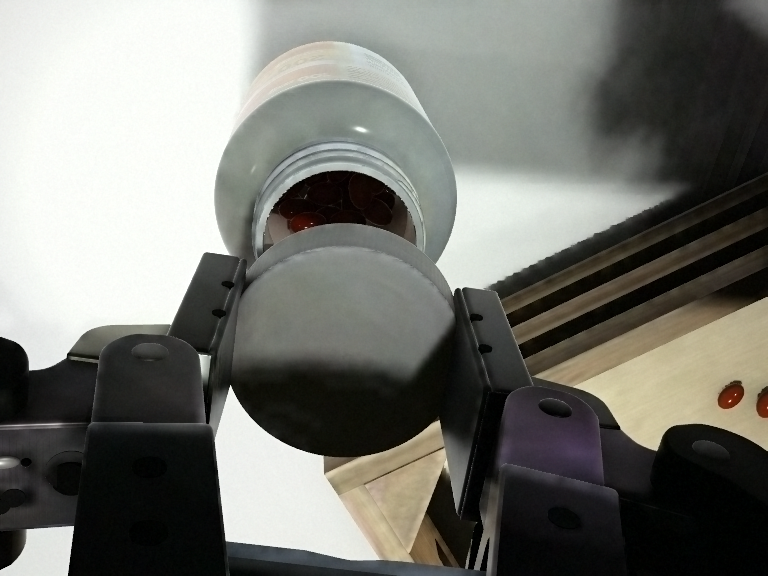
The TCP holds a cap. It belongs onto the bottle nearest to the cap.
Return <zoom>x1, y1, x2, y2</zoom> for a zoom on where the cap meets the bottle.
<zoom>120, 0, 580, 460</zoom>
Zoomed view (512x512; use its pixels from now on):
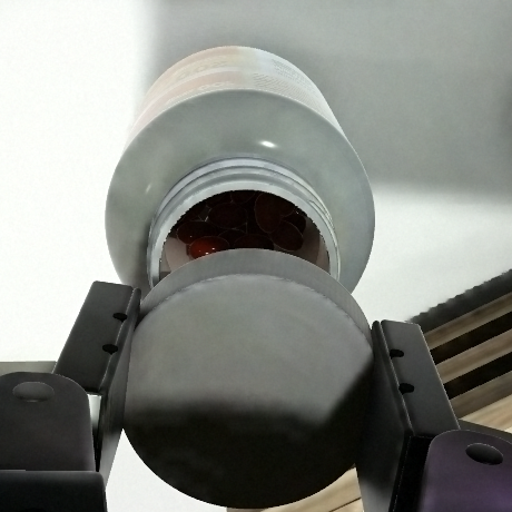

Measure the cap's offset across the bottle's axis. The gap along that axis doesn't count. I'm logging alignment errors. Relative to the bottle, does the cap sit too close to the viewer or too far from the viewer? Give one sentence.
It sits too far from the viewer.

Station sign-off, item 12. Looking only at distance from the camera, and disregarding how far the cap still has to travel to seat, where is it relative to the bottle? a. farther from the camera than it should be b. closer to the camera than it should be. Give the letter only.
a

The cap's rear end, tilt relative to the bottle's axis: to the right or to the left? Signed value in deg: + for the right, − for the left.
-3

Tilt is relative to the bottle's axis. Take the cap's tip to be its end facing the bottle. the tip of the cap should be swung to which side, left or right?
left
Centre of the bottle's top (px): x=244, y=272
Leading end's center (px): x=250, y=367
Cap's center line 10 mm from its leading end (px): x=249, y=396
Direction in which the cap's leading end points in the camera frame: [-0.02, -0.40, 0.92]
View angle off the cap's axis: 26°
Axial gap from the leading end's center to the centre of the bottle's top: 28.1 mm
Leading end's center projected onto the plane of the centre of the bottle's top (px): x=245, y=299
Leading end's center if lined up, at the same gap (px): x=250, y=336
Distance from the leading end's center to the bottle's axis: 5.4 mm
